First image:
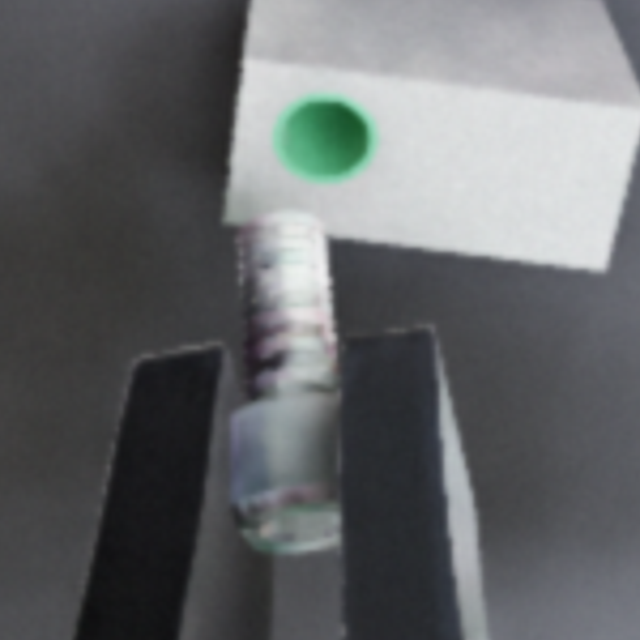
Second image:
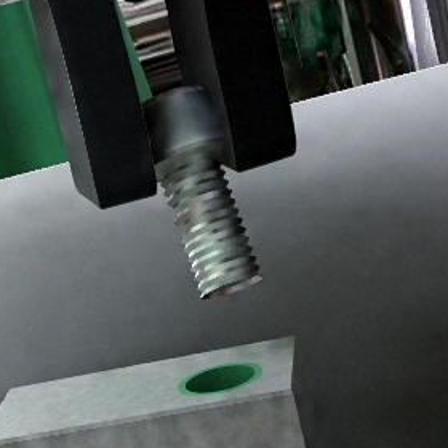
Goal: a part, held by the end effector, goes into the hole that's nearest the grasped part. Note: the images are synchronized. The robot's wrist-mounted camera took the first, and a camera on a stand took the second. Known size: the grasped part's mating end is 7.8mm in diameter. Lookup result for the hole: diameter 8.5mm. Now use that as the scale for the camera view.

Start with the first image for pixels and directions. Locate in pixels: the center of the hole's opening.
(325, 138)
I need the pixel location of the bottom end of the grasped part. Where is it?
(280, 233)
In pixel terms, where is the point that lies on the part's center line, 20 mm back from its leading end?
(299, 469)
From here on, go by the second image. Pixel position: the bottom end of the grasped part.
(232, 287)
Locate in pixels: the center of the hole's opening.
(219, 378)
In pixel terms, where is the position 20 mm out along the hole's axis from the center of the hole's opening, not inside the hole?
(181, 221)
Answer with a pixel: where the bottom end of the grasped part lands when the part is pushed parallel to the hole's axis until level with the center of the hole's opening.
(249, 362)
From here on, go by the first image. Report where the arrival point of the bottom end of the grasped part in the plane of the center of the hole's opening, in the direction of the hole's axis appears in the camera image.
(285, 169)
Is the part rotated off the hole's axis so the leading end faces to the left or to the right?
left
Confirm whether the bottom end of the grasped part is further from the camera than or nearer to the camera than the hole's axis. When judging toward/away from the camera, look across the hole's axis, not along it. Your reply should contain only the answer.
further
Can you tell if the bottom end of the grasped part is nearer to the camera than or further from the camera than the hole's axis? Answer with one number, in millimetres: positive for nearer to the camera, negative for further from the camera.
-3.7
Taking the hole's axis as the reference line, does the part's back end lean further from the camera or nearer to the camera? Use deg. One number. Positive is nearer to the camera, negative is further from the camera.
-24
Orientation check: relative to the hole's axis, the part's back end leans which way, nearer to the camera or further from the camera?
further
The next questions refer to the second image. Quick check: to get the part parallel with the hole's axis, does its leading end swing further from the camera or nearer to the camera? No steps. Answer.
further
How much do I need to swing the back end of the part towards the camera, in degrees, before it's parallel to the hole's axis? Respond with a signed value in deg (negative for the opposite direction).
+25
